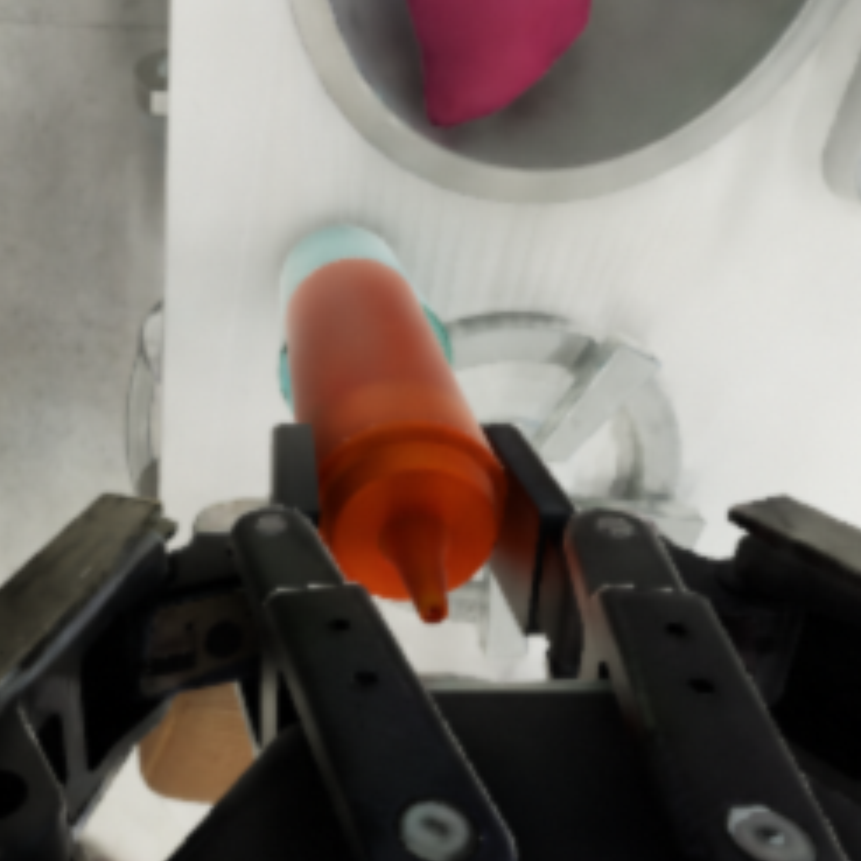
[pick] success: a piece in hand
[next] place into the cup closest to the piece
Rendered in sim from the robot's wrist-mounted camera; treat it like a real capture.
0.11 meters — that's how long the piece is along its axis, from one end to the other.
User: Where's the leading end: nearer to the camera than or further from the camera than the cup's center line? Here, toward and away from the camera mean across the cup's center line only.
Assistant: nearer

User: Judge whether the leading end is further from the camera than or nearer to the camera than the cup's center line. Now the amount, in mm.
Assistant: nearer, 20 mm

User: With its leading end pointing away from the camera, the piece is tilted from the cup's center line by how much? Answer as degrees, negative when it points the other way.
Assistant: 0.5
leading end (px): (350, 319)
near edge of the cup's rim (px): (344, 297)
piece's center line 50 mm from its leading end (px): (378, 416)
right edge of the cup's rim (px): (448, 347)
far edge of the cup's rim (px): (385, 438)
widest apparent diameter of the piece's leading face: 135 px
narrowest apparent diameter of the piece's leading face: 122 px
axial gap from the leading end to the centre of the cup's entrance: 8 mm
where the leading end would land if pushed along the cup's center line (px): (347, 307)
